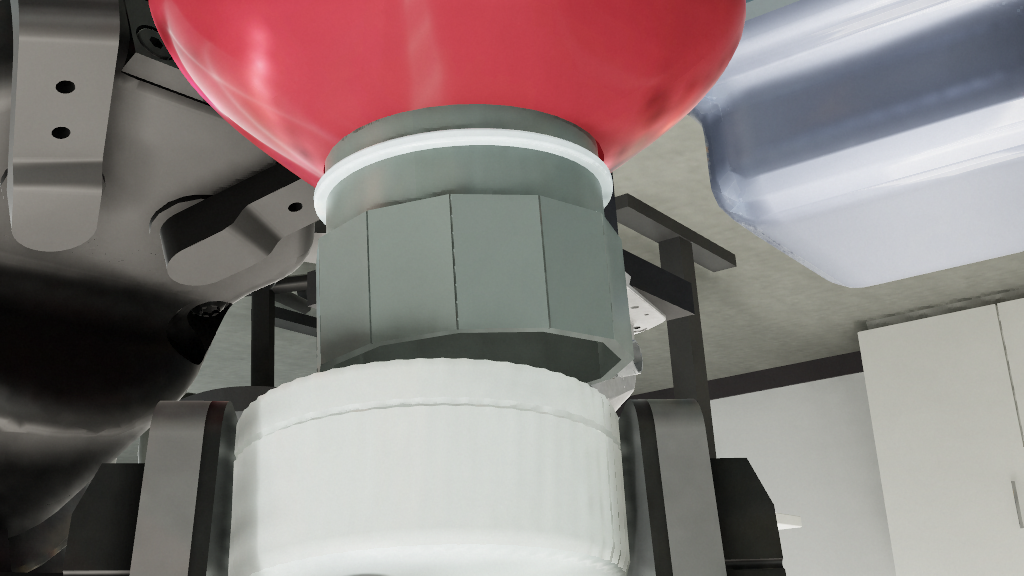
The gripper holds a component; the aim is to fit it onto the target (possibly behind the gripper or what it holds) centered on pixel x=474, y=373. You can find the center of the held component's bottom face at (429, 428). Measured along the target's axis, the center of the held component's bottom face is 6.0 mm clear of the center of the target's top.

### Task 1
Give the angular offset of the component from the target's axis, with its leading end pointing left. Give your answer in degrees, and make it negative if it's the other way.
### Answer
-1
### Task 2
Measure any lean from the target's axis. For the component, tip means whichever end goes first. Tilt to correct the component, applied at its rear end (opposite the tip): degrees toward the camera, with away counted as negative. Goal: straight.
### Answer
-8°
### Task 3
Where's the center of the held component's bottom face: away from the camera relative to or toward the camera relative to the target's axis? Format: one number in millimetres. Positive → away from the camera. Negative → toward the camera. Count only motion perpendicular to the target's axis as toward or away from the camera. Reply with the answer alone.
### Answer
-0.5
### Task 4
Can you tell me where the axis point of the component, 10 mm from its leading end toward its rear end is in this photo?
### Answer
(431, 519)
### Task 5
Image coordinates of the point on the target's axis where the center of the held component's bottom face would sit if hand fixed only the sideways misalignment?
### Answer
(477, 426)
